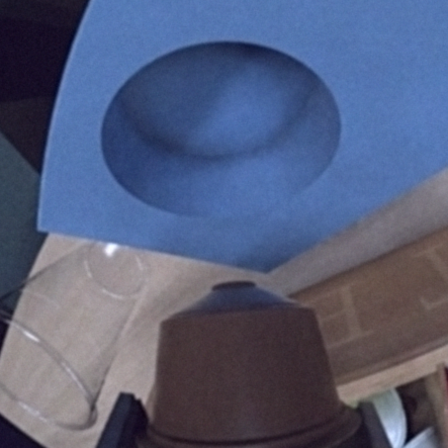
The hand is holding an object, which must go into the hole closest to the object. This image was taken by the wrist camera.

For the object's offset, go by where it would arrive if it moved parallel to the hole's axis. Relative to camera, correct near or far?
Near
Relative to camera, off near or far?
Far
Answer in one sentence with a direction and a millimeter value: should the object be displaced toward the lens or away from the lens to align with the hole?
It should be displaced 30.8 mm toward the lens.
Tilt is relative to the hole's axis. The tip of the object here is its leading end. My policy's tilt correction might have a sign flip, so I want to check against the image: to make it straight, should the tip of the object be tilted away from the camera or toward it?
The tip should be tilted away from the camera.
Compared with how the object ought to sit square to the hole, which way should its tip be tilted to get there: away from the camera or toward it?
Away from the camera
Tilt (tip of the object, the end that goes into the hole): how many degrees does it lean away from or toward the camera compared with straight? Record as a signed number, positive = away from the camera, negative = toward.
-11°
